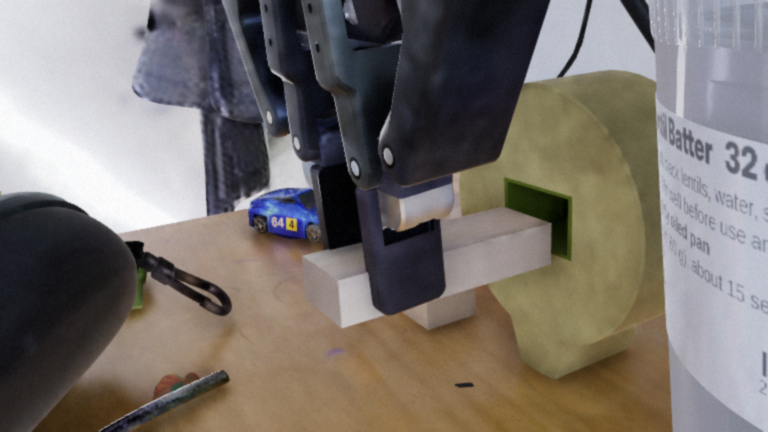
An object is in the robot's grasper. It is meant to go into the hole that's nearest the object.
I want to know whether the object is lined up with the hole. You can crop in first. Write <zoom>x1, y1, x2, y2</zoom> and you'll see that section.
<zoom>330, 90, 650, 410</zoom>
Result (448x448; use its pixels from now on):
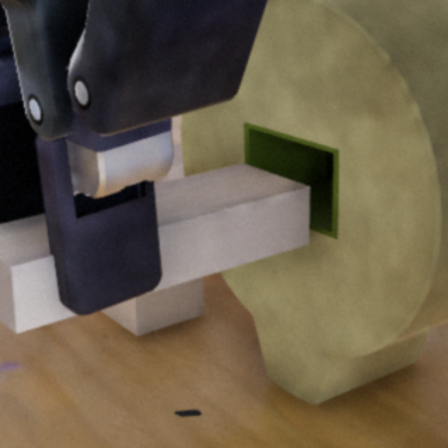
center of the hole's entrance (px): [288, 178]
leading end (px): [274, 202]
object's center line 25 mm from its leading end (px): [190, 225]
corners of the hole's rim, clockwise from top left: [248, 127], [333, 153], [332, 232], [249, 200]
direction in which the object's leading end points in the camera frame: [0.86, -0.20, 0.46]
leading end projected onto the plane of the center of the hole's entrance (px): [284, 199]
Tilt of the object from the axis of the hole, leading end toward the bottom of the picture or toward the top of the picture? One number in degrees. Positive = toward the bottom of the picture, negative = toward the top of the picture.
1
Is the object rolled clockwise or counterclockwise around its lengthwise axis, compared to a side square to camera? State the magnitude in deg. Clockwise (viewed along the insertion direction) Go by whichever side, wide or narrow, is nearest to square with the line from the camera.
25° clockwise
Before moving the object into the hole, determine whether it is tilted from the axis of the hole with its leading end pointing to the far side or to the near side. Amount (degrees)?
0°
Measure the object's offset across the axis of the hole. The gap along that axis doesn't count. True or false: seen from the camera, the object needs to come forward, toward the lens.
True
